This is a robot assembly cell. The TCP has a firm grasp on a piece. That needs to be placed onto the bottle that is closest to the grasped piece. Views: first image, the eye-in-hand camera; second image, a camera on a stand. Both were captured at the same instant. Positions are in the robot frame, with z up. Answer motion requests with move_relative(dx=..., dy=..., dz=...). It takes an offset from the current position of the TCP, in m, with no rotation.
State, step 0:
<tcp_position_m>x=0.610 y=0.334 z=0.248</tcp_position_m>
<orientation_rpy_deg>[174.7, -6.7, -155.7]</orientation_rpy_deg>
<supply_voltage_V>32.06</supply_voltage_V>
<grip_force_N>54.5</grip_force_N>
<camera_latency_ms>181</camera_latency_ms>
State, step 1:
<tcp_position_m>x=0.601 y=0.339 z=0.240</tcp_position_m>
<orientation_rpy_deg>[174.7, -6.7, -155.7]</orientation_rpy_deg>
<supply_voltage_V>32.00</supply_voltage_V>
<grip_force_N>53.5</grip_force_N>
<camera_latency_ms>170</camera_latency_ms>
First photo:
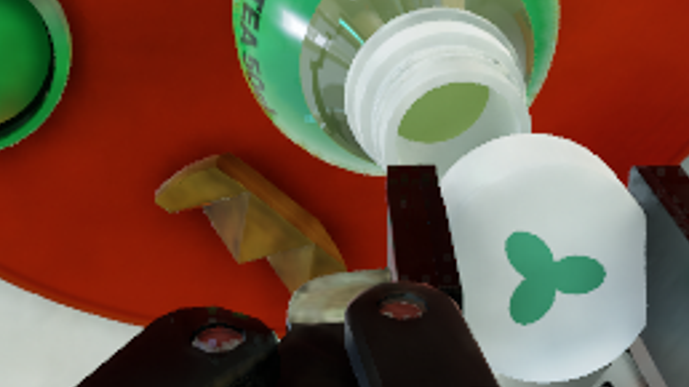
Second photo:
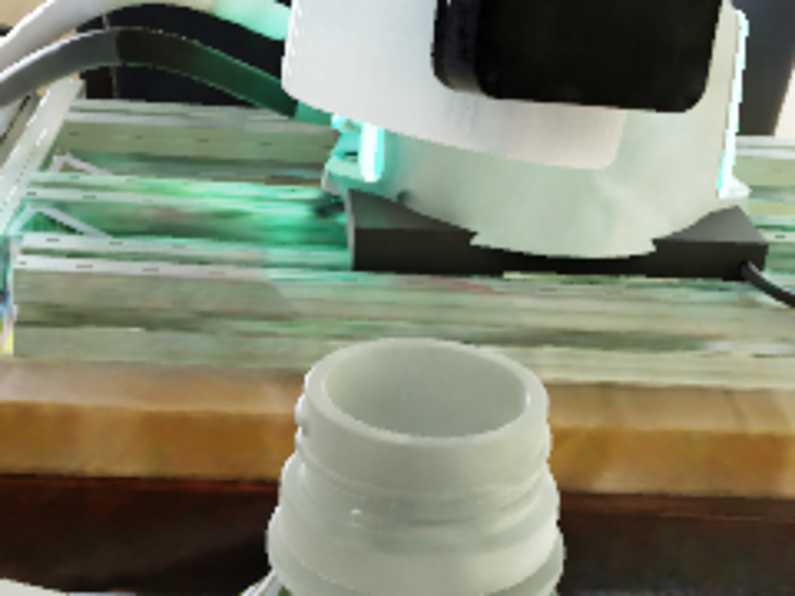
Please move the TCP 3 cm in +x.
move_relative(dx=0.030, dy=0.000, dz=0.000)

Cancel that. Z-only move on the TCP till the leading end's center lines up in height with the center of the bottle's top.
move_relative(dx=0.000, dy=0.000, dz=-0.028)

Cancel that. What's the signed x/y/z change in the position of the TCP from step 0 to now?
x=-0.009 y=0.005 z=-0.008
